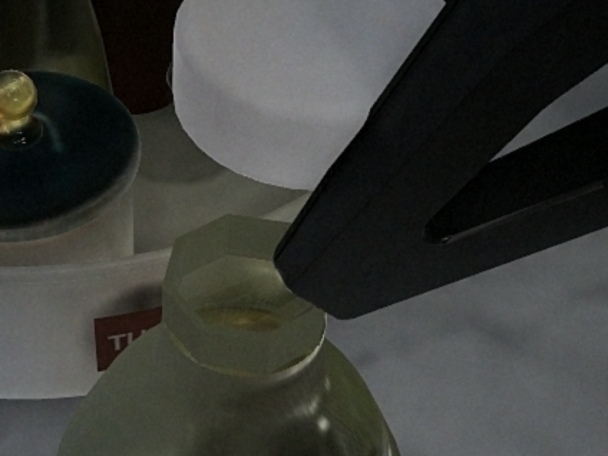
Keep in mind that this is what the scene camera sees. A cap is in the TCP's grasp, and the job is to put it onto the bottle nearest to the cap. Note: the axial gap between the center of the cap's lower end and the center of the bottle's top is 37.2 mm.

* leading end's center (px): x=307, y=105
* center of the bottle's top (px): x=247, y=274
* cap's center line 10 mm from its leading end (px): x=317, y=32
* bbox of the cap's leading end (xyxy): [172, 28, 442, 197]
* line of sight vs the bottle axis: 42 degrees
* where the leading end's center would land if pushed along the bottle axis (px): x=280, y=308
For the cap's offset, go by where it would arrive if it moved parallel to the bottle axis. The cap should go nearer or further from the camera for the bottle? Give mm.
Further, 6.0 mm.
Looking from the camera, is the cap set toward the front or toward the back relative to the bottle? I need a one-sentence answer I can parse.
It is set toward the front.
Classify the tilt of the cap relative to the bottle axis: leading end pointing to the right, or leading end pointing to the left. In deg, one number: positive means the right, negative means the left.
0
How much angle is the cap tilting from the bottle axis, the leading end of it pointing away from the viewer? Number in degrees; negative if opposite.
0
